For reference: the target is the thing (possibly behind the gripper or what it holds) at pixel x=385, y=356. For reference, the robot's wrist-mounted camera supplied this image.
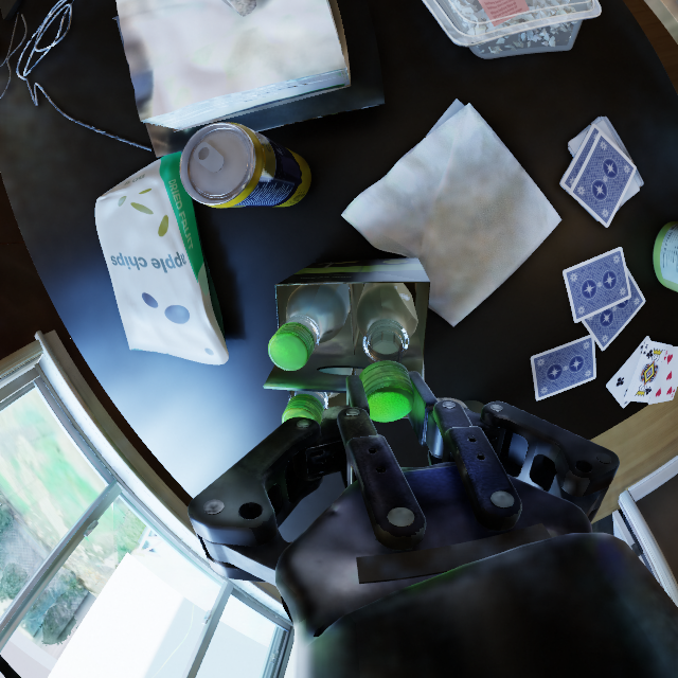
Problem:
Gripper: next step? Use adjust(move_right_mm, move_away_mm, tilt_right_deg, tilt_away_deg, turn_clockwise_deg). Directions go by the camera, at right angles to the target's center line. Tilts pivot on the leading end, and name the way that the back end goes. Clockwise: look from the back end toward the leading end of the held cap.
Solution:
adjust(0.3, -0.5, -12, -15, 0)
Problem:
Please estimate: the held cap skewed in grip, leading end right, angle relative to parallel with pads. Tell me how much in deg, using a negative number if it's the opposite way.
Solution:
-0.4
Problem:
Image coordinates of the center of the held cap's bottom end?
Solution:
(383, 379)
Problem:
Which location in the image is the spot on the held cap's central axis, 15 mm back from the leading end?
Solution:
(388, 401)
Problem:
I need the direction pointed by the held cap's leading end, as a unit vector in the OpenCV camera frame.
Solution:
[-0.06, -0.60, 0.80]
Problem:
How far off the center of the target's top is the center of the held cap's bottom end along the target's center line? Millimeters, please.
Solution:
27 mm
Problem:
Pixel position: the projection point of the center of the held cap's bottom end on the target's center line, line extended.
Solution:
(383, 378)
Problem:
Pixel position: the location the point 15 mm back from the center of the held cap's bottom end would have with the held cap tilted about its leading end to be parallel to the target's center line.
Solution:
(382, 395)
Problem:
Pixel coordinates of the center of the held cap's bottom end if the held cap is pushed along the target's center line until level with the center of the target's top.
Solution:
(384, 357)
